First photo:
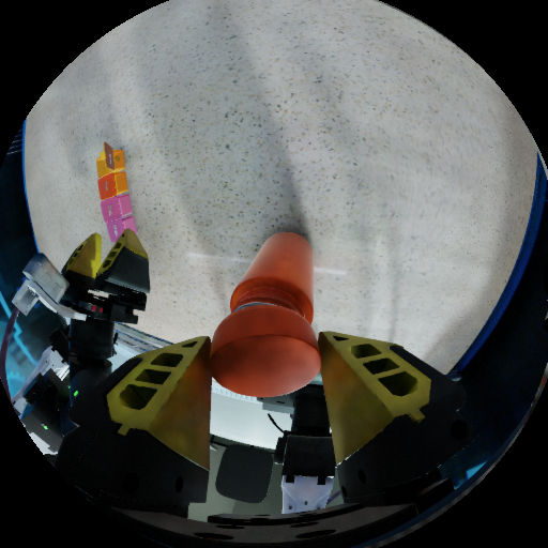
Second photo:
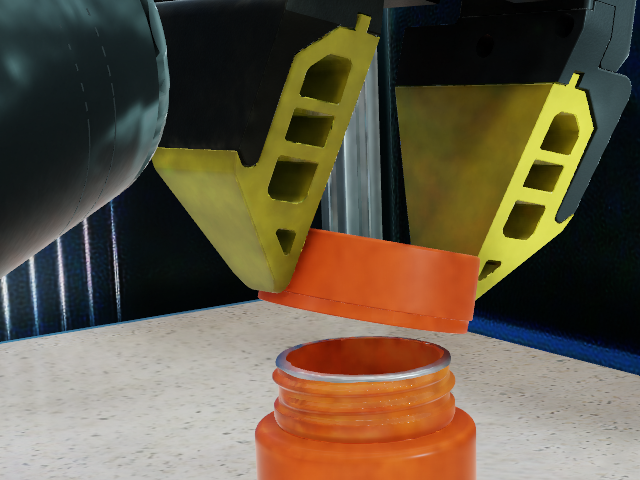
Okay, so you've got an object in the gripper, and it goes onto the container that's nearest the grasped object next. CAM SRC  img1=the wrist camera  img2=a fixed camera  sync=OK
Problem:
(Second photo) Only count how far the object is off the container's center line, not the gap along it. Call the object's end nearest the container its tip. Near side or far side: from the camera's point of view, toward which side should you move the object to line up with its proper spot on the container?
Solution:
Near side
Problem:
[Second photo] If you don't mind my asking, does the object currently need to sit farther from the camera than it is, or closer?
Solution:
closer
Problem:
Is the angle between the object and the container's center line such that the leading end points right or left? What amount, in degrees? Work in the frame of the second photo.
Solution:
Left, 11°
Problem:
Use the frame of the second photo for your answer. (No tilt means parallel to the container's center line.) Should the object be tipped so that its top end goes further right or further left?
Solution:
left
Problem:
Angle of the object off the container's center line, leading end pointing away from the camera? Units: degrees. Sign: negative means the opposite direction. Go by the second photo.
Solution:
-9
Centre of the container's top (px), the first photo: [264, 333]
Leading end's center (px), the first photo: [264, 343]
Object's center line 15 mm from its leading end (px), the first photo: [265, 367]
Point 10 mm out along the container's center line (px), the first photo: [260, 347]
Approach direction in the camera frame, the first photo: [0.18, -0.47, 0.86]
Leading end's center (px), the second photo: [361, 315]
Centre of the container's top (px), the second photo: [363, 355]
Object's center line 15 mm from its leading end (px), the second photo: [372, 252]
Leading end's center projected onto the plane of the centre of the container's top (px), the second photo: [363, 352]
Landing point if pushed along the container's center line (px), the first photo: [267, 331]
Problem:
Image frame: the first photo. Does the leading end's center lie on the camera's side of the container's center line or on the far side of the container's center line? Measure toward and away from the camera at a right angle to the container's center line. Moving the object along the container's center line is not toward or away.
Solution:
Camera's side
